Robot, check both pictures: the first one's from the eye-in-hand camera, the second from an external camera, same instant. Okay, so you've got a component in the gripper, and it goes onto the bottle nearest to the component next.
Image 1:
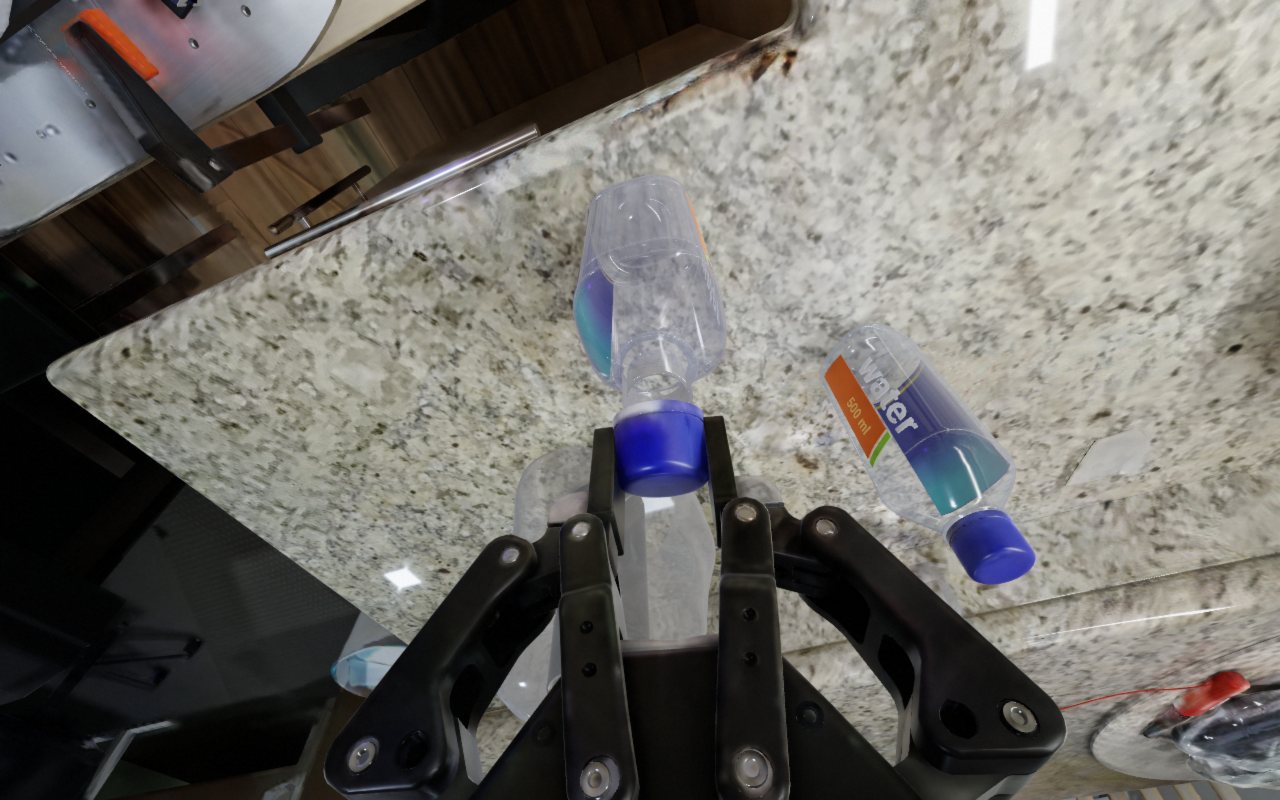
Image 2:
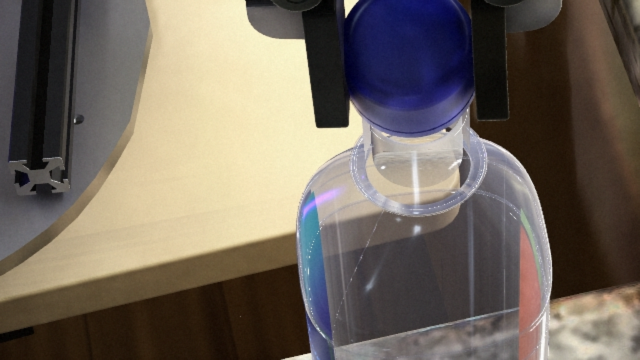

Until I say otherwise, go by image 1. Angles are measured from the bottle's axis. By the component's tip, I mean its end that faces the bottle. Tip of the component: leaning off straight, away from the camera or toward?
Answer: Toward

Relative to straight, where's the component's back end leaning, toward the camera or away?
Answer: It's leaning away from the camera.

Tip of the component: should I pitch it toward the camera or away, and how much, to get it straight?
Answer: Away, 25°
